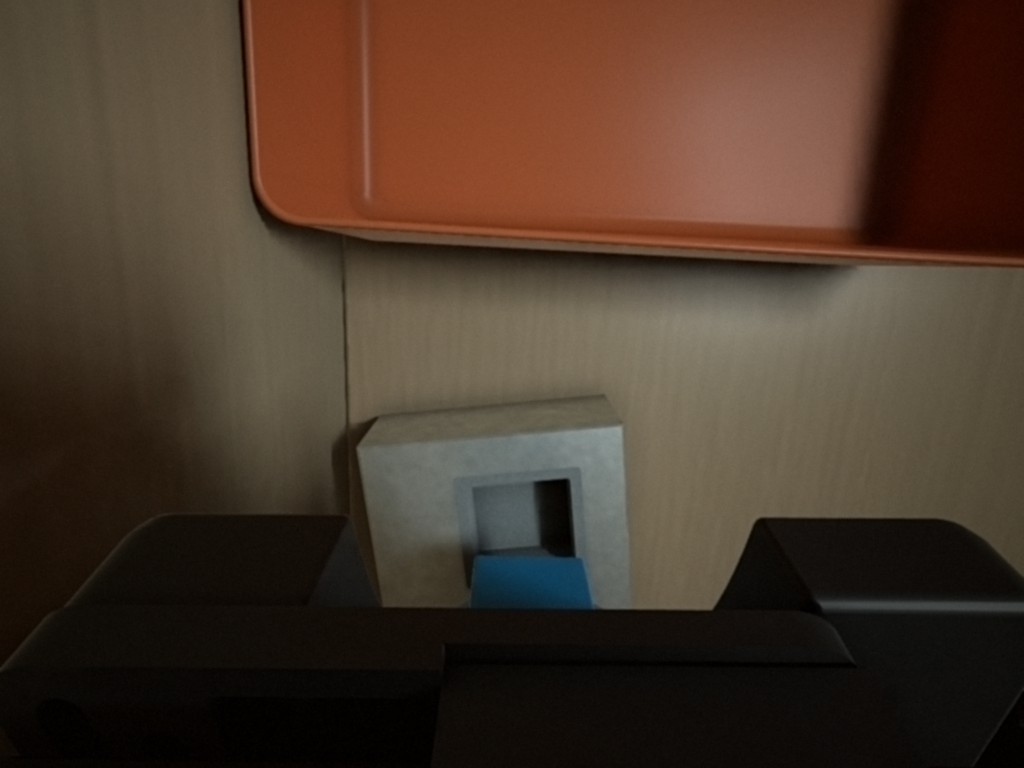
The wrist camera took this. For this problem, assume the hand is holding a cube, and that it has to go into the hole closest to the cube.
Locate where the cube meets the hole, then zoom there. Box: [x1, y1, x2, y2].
[390, 440, 680, 730]
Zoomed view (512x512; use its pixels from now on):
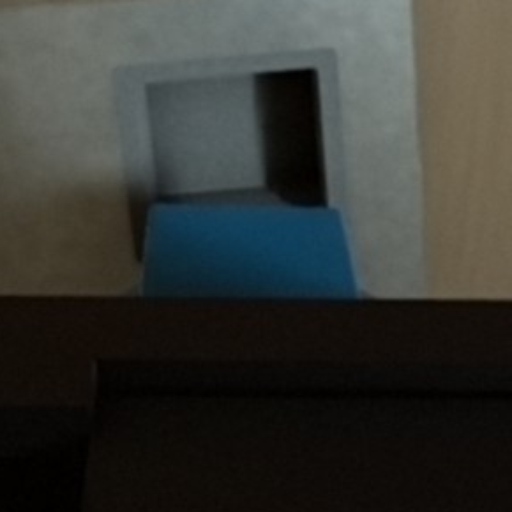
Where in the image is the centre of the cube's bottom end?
[243, 286]
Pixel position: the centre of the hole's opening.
[233, 158]
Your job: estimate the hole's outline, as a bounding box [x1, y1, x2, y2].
[132, 66, 330, 245]
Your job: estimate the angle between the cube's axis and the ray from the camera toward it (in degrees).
35.7 deg
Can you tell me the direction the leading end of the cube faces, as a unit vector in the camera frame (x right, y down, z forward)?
[0.00, -0.25, 0.97]
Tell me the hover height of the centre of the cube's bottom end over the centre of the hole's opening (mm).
24.4 mm
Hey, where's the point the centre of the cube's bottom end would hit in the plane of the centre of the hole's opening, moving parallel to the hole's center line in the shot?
[239, 204]
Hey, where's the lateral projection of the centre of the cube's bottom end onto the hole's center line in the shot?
[236, 235]
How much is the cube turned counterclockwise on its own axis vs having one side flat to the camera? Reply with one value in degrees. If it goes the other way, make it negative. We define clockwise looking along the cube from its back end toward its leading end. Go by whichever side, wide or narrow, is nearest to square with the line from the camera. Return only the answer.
-3.7
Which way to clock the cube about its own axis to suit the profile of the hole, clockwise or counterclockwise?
counterclockwise
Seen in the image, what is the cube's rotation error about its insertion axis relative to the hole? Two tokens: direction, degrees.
clockwise 6.6
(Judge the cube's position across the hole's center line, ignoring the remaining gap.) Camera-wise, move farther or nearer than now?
Nearer
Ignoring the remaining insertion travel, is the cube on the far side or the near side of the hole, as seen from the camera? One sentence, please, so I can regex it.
It is on the far side.
